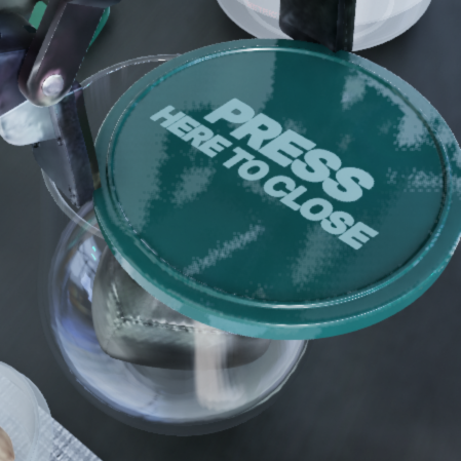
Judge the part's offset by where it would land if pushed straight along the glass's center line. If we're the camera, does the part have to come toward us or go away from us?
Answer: away from us

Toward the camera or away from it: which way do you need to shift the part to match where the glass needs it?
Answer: Away

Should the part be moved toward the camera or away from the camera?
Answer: away from the camera

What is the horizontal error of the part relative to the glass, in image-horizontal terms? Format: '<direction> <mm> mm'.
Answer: right 24.9 mm

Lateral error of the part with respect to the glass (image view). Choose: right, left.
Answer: Right
